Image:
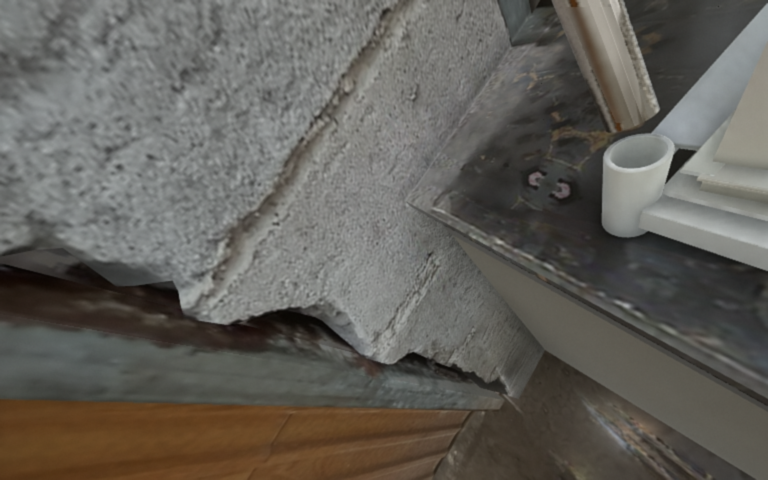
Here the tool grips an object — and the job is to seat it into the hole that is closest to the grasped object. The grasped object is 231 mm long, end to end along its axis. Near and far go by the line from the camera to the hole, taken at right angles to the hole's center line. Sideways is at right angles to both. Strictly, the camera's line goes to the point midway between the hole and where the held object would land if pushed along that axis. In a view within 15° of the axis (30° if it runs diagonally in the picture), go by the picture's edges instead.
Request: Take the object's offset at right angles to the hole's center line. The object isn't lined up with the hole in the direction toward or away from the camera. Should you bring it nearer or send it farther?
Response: Nearer
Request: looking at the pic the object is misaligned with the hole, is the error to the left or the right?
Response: to the left
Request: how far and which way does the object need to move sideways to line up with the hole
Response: 2.9 mm right
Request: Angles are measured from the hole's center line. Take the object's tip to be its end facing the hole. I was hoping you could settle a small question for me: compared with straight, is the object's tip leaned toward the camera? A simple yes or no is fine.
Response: Yes
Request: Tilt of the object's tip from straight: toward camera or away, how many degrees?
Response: Toward, 20°
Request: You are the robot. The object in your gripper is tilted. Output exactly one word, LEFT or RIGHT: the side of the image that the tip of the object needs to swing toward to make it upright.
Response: LEFT
